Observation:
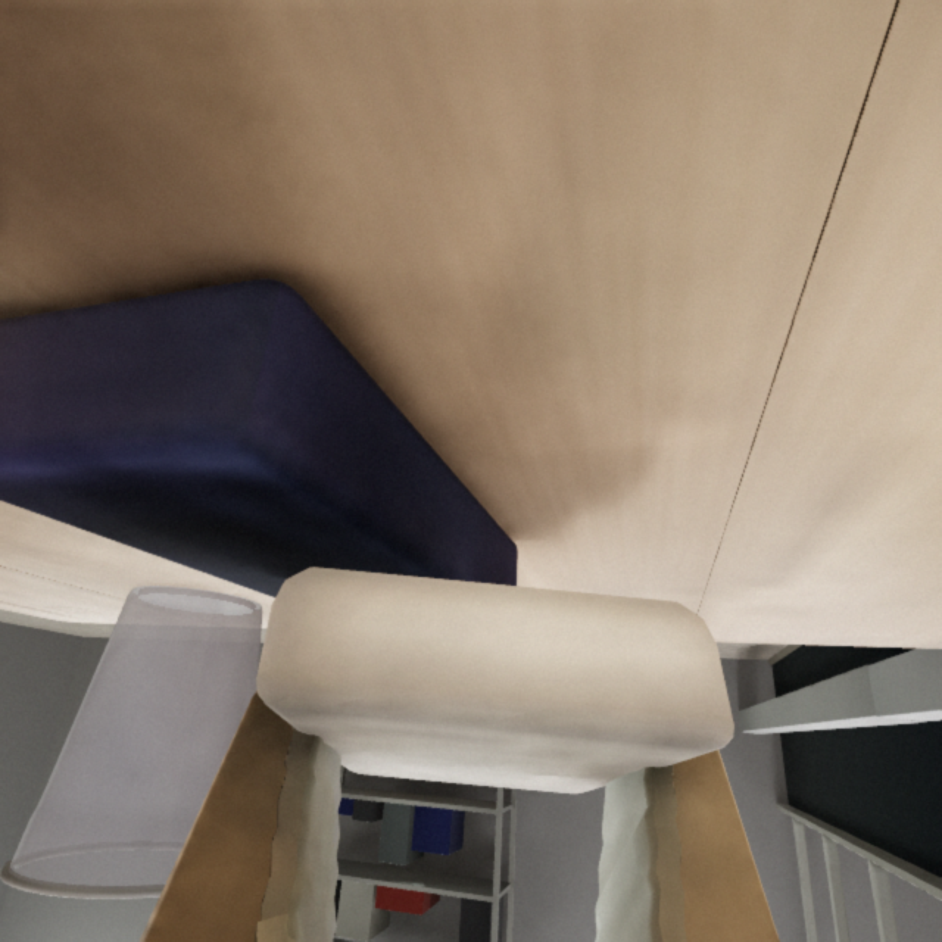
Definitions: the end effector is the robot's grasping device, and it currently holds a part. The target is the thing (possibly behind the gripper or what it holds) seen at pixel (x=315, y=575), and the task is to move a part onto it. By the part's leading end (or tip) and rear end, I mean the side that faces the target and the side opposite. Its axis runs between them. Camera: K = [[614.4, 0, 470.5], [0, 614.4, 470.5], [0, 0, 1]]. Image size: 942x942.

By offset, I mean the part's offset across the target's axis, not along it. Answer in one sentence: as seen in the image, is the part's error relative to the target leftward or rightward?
Its error is rightward.
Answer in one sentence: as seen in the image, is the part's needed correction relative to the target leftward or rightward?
Its needed correction is leftward.
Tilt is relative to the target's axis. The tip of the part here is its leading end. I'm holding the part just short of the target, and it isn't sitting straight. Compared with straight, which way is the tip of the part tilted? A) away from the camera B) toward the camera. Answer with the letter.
A
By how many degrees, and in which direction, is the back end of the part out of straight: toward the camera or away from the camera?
8°, toward the camera
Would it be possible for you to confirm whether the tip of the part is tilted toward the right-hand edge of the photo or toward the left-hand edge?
It is tilted toward the right-hand edge.
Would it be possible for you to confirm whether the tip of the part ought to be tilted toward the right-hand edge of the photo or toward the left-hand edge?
It ought to be tilted toward the left-hand edge.
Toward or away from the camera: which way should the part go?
Away from the camera
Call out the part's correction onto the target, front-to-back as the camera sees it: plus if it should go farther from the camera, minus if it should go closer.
+10.3 mm
